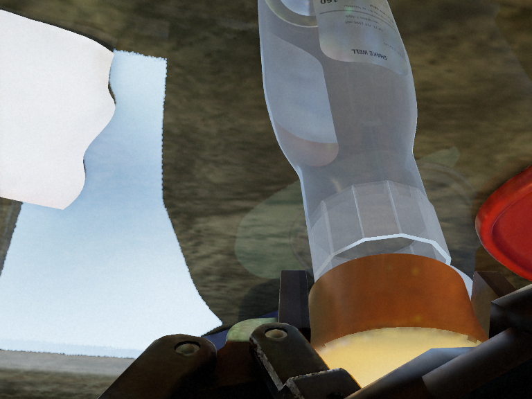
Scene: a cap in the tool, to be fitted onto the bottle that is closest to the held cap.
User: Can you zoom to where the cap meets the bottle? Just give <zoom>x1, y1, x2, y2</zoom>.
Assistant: <zoom>250, 119, 530, 399</zoom>
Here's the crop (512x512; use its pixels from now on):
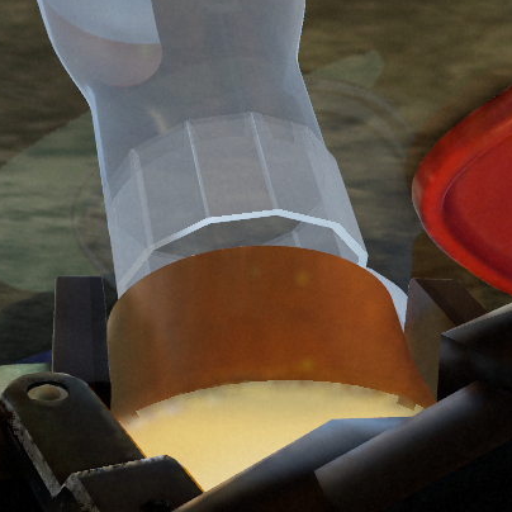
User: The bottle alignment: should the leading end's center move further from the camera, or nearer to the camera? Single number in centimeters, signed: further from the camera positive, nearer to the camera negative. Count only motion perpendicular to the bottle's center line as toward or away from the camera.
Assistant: -0.17
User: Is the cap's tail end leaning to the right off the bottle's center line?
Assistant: No
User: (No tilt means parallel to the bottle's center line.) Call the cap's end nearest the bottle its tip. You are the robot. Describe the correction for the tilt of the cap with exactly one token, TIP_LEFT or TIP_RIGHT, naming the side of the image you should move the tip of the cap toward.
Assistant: TIP_LEFT
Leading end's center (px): [248, 326]
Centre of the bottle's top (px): [241, 287]
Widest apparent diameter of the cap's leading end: 287 px
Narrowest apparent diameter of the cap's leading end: 149 px
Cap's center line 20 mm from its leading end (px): [263, 444]
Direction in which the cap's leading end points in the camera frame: [0.03, -0.76, 0.66]
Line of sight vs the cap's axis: 59 degrees
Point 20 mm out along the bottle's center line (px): [267, 398]
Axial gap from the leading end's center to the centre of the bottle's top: 0.63 cm
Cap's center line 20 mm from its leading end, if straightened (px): [275, 442]
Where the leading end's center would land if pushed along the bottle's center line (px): [240, 293]
